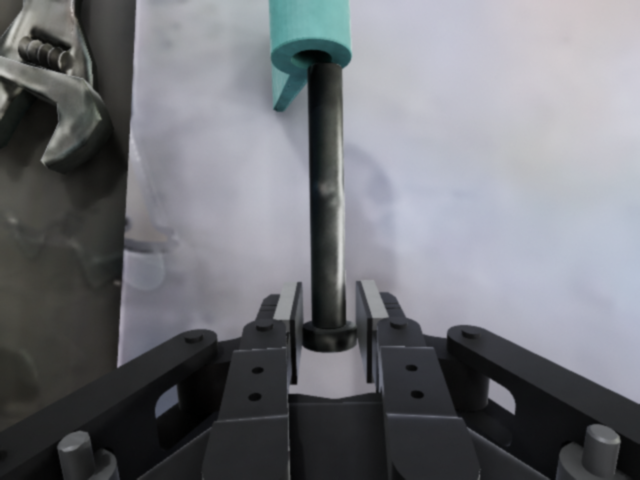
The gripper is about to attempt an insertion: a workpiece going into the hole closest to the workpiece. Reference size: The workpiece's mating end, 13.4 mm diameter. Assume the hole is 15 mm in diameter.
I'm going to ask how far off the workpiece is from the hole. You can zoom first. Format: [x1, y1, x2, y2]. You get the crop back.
[250, 20, 430, 200]
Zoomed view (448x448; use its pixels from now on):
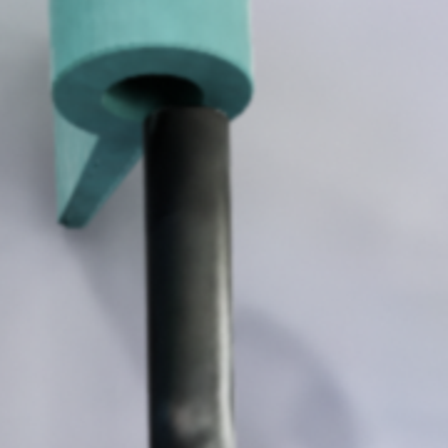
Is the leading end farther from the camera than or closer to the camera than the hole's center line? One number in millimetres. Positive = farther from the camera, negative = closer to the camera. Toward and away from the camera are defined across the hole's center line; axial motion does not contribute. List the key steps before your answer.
Leading end at (186, 120), hole at (153, 99)
Gap along the axis ≈ 1.6 mm
Pushed straight in, it lands at (185, 109)
Its miss has a component of 12.2 px farther from the camera
Scale that way ≈ 3.13 px/mm
Offset = 12.2 / 3.13 = 3.9 mm
Answer: +3.9
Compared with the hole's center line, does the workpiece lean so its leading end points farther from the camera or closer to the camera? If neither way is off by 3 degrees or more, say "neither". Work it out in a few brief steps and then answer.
Leading end at (186, 120)
30 mm back along its center line: (189, 319)
If it were straight, that would be at (194, 315)
The difference has a component of 3.9 px farther from the camera
At about 1.69 px/mm, that's 3.9 / 1.69 = 2.3 mm
Its tail end leans asin(2.3 / 30) = 4° that way, so its leading end points closer to the camera
Answer: Closer
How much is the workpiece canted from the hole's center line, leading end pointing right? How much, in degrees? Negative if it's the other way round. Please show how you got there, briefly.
Leading end at (186, 120)
30 mm back along its center line: (189, 319)
If it were straight, that would be at (194, 315)
The difference has a component of 4.6 px left
At about 6.58 px/mm, that's 4.6 / 6.58 = 0.7 mm
Its tail end leans asin(0.7 / 30) = 1° that way, so its leading end points right
Answer: +1
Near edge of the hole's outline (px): (151, 73)
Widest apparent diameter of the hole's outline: 101 px
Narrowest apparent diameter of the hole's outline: 48 px
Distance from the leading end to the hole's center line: 6.2 mm
